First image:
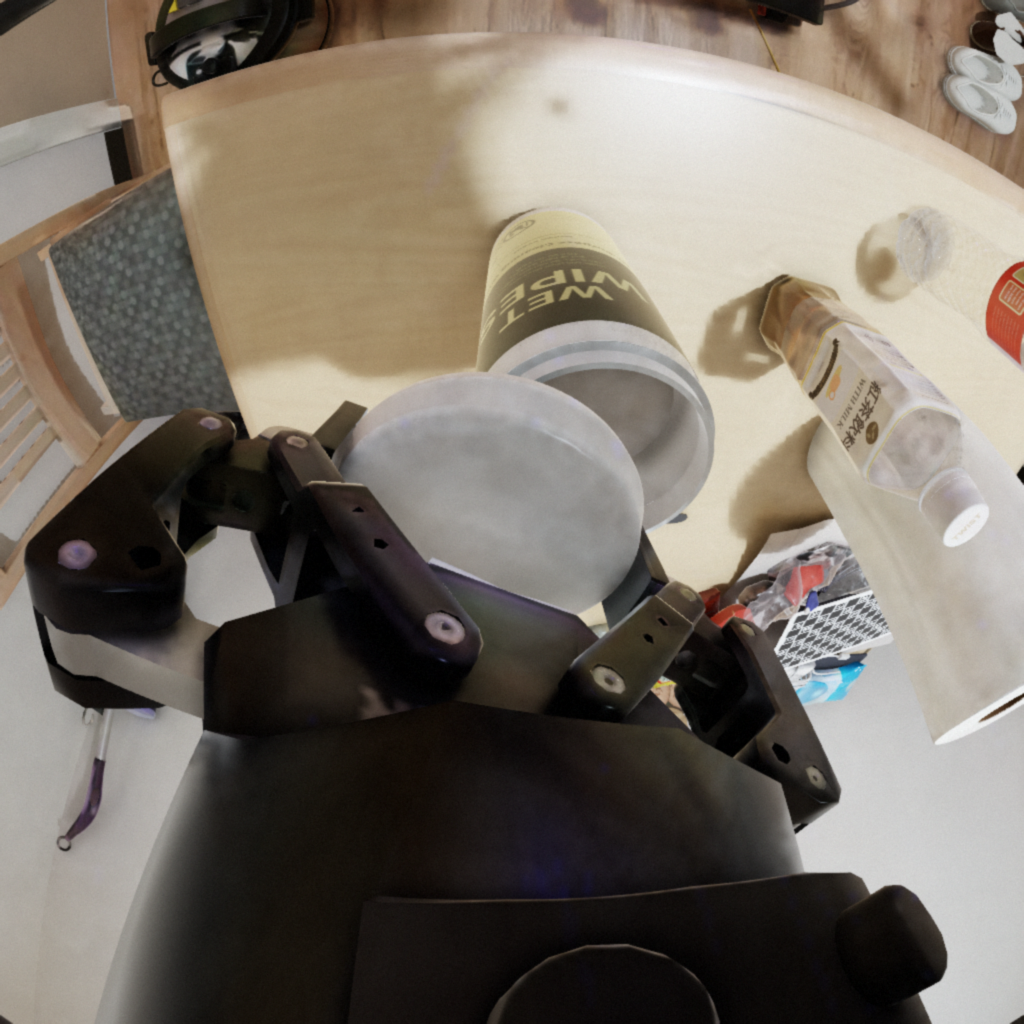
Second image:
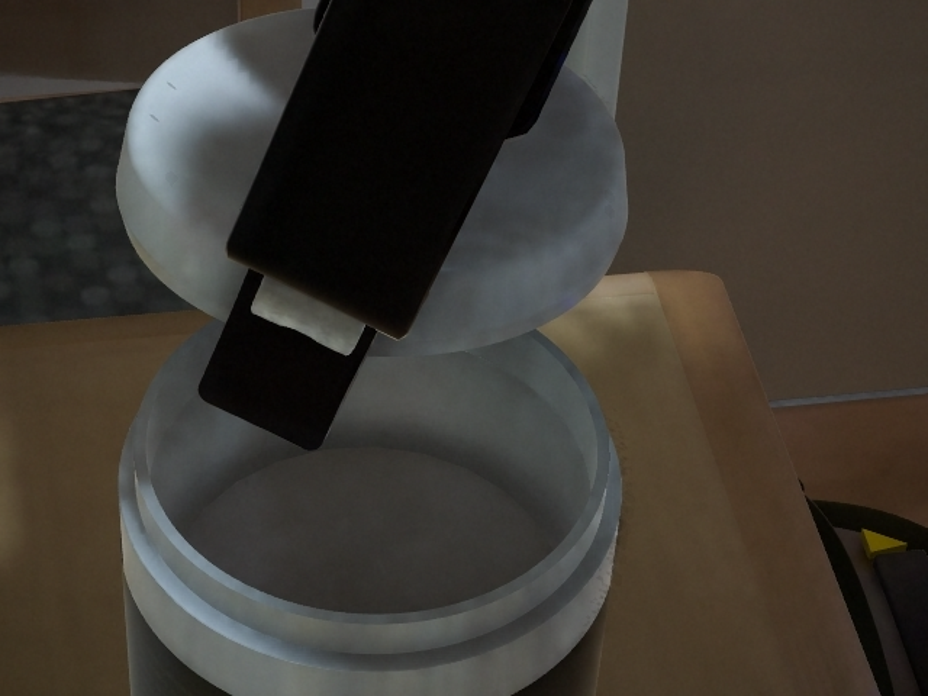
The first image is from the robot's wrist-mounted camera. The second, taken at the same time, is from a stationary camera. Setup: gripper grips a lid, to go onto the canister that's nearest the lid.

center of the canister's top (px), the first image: [598, 469]
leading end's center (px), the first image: [488, 505]
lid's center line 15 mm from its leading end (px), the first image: [481, 544]
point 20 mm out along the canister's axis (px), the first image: [605, 515]
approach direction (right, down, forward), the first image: [0.01, -0.72, 0.69]
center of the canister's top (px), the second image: [372, 437]
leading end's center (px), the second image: [372, 202]
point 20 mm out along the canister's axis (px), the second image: [375, 347]
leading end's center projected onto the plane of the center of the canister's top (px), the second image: [370, 296]
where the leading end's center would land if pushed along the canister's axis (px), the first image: [491, 456]

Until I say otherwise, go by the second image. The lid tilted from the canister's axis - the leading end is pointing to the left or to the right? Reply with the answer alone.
left

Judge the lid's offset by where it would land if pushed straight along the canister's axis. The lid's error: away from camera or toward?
Away from the camera.

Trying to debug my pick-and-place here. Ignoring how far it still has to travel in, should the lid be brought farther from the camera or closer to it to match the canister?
Closer

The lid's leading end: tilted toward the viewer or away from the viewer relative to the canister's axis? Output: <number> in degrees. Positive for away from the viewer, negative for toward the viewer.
-6

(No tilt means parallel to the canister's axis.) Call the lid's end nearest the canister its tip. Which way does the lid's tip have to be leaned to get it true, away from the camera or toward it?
Away
